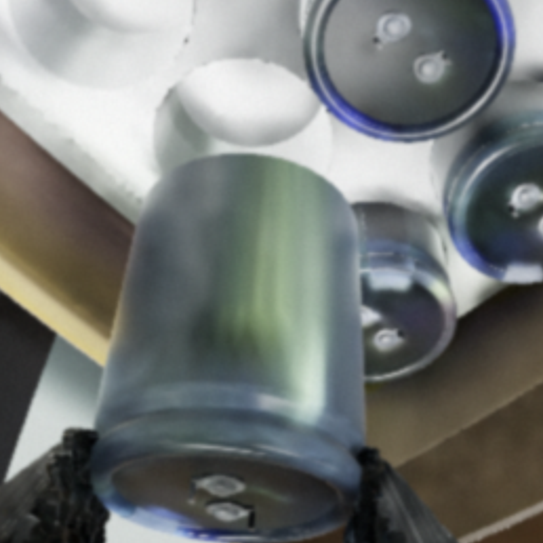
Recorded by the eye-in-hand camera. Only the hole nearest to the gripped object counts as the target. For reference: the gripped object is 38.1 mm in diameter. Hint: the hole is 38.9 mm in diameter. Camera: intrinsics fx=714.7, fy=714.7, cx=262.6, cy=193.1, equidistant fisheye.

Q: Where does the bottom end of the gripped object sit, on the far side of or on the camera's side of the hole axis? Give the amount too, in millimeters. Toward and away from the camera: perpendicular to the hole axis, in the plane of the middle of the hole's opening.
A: camera's side, 2.0 mm
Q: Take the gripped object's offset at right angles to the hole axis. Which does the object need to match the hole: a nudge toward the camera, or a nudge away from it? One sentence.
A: It needs a nudge away from the camera.
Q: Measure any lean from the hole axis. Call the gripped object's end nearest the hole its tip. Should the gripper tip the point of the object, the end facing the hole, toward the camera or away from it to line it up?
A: Away from it
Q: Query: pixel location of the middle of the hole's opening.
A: [241, 144]
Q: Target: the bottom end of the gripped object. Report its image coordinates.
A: [247, 230]
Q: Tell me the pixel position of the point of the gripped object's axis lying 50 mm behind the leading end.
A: [223, 505]
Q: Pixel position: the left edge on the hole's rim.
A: [151, 133]
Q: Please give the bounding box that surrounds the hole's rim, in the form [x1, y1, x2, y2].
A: [152, 59, 333, 218]
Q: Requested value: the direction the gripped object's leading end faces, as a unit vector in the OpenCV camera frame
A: [0.05, -0.71, 0.71]
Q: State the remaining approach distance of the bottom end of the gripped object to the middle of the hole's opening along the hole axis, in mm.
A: 33.9 mm
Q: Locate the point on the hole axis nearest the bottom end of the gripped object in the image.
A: [228, 237]
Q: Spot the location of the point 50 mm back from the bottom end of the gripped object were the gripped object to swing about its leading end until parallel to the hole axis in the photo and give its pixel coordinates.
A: [222, 468]
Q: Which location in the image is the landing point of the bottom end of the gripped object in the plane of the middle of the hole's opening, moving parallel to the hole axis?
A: [257, 137]
